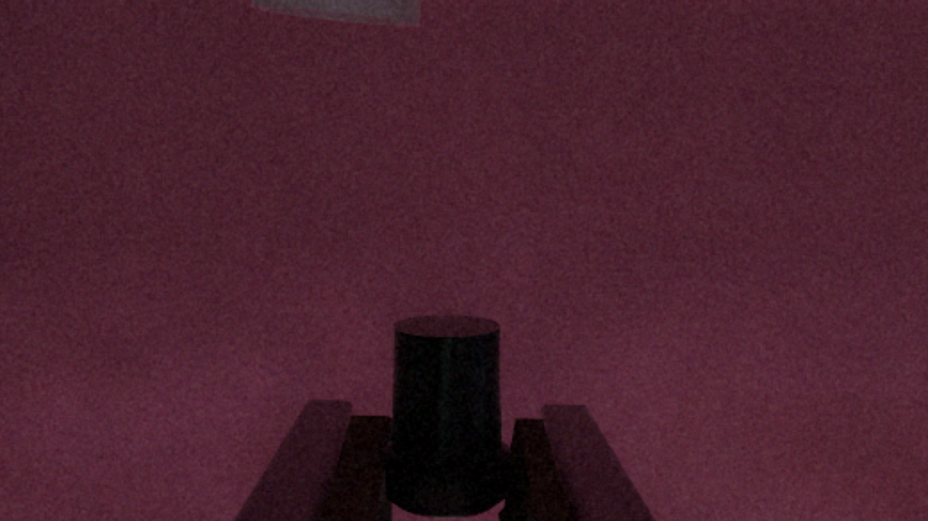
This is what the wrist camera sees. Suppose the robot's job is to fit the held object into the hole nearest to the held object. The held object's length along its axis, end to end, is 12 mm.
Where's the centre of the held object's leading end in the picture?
(446, 325)

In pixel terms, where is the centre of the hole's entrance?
(335, 16)

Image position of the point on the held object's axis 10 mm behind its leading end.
(446, 471)

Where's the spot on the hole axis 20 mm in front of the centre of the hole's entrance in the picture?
(312, 352)

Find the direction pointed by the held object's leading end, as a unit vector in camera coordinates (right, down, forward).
[0.00, -0.98, -0.20]

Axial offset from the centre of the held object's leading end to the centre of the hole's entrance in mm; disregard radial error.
18.4 mm

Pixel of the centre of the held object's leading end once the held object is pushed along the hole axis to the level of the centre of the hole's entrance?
(475, 34)

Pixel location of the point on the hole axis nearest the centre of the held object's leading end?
(314, 327)

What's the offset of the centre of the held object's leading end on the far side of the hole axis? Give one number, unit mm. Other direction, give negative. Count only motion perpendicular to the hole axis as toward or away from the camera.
3.5

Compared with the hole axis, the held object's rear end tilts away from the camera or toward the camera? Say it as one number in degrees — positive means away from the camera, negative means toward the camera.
-1

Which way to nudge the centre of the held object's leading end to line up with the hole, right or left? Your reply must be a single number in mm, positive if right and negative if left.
-8.3

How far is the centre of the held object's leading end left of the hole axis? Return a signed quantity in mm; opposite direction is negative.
-8.3
